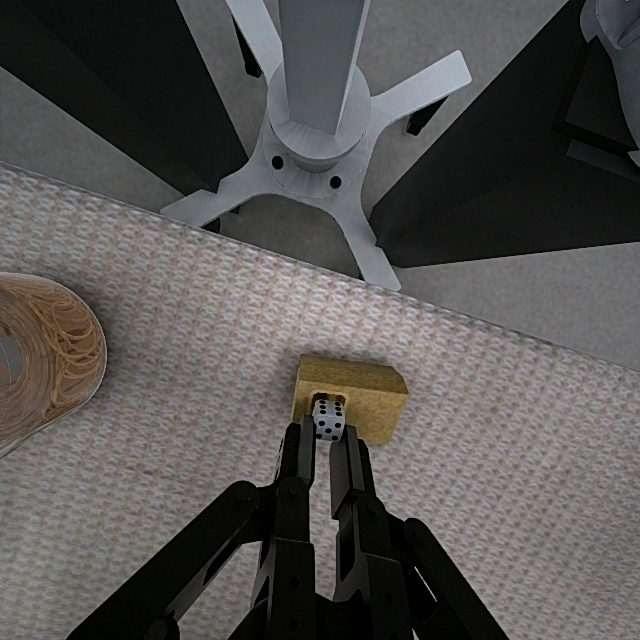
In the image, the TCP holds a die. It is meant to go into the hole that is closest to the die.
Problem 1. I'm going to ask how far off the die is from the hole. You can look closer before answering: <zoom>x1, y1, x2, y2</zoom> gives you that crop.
<zoom>270, 350, 370, 450</zoom>
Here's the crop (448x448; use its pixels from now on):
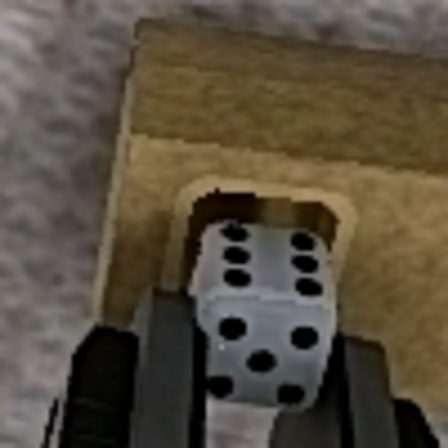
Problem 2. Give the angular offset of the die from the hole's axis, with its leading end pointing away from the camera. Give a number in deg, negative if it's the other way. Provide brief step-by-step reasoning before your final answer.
Leading end at (255, 270)
10 mm back along its center line: (259, 328)
If it were straight, that would be at (257, 337)
The difference has a component of 8.5 px nearer to the camera
At about 6.31 px/mm, that's 8.5 / 6.31 = 1.3 mm
Its back end leans asin(1.3 / 10) = 7° that way, so its leading end points further from the camera
=> +7
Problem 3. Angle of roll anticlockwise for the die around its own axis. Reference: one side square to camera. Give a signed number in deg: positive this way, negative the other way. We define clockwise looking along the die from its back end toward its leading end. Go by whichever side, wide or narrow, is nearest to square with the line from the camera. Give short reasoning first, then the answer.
Across its leading end, its midline runs from (194, 262) to (316, 278)
Square to the camera, that would run from (193, 274) to (317, 266)
So it's rolled about 13° clockwise
=> -13
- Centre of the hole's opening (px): (257, 250)
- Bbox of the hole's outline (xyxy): [173, 187, 344, 310]
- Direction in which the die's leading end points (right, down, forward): [-0.02, -0.38, 0.93]
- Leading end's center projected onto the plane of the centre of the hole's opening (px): (255, 251)
